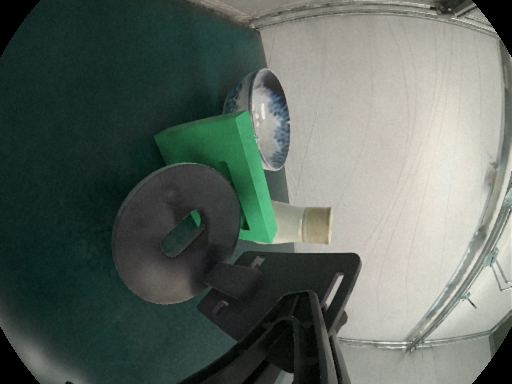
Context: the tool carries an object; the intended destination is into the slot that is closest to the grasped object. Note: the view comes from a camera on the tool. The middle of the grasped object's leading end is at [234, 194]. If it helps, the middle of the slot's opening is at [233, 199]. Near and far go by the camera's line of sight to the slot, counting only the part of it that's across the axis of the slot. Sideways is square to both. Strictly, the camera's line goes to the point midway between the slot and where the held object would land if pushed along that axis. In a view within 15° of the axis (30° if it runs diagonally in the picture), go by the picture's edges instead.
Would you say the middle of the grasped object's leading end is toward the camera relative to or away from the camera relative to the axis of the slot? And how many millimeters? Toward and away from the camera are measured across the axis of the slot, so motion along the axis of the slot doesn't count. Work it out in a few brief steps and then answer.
Leading end at [234, 194], slot at [233, 199]
Gap along the axis ≈ 3.3 mm
Pushed straight in, it lands at [236, 191]
Its miss has a component of 8.4 px toward the camera
Scale that way ≈ 0.96 px/mm
Offset = 8.4 / 0.96 = 8.8 mm
Answer: 8.8 mm toward
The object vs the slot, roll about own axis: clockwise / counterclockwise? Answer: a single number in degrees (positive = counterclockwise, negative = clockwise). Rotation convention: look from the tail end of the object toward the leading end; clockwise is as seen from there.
-1
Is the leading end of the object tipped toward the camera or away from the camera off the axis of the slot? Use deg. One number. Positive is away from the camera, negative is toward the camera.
-11
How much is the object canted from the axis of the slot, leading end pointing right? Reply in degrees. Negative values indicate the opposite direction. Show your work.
Leading end at [234, 194]
50 mm back along its center line: [179, 246]
If it were straight, that would be at [193, 251]
The difference has a component of 14.7 px left
At about 1.84 px/mm, that's 14.7 / 1.84 = 8.0 mm
Its tail end leans asin(8.0 / 50) = 9° that way, so its leading end points right
Answer: 9
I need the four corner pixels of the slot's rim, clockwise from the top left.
[213, 161], [225, 160], [250, 230], [239, 229]
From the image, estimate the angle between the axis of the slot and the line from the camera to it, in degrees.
49
